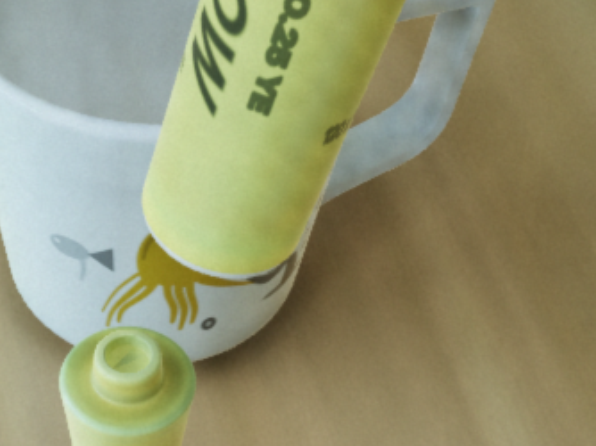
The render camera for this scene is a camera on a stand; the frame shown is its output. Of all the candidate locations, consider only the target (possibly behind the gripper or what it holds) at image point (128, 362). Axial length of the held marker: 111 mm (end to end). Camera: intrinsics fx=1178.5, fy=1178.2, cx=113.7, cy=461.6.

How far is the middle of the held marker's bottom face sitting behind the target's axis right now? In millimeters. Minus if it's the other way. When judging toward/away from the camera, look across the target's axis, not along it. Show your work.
Bottom at [218, 221], target at [128, 362]
Gap along the axis ≈ 28.4 mm
Pushed straight on, it lands at [202, 374]
Its miss has a component of 7.5 px toward the viewer
Scale that way ≈ 6.0 px/mm
Offset = 7.5 / 6.0 = 1.2 mm
So: -1.2
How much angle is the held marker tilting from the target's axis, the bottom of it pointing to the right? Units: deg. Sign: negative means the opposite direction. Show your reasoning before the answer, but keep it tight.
Bottom at [218, 221]
20 mm back along its center line: [271, 78]
If it were straight, that would be at [233, 75]
The difference has a component of 37.9 px to the right
At about 10.24 px/mm, that's 37.9 / 10.24 = 3.7 mm
Its upper end leans asin(3.7 / 20) = 11° that way, so its bottom points to the left
So: -11
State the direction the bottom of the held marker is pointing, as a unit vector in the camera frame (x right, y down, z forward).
[-0.18, 0.53, 0.83]
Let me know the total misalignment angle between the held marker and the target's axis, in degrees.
11
